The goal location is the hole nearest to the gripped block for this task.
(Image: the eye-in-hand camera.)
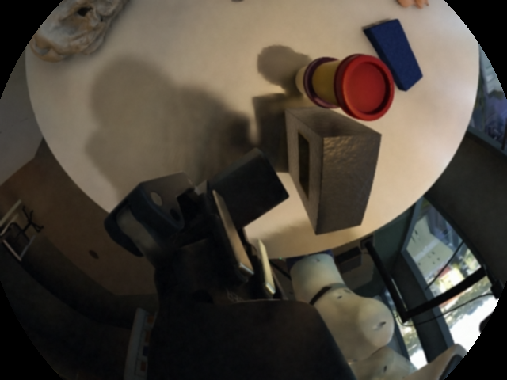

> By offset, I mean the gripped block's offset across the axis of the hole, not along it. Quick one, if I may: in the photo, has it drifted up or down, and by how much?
Down, 2.0 mm
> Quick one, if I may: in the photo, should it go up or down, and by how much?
Up, 2.0 mm
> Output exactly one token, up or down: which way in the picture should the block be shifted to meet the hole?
up
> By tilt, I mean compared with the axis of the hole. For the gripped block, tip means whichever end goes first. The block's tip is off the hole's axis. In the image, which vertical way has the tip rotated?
Up
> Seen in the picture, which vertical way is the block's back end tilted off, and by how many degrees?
Down, 25°
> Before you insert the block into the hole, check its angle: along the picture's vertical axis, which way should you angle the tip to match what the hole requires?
Down
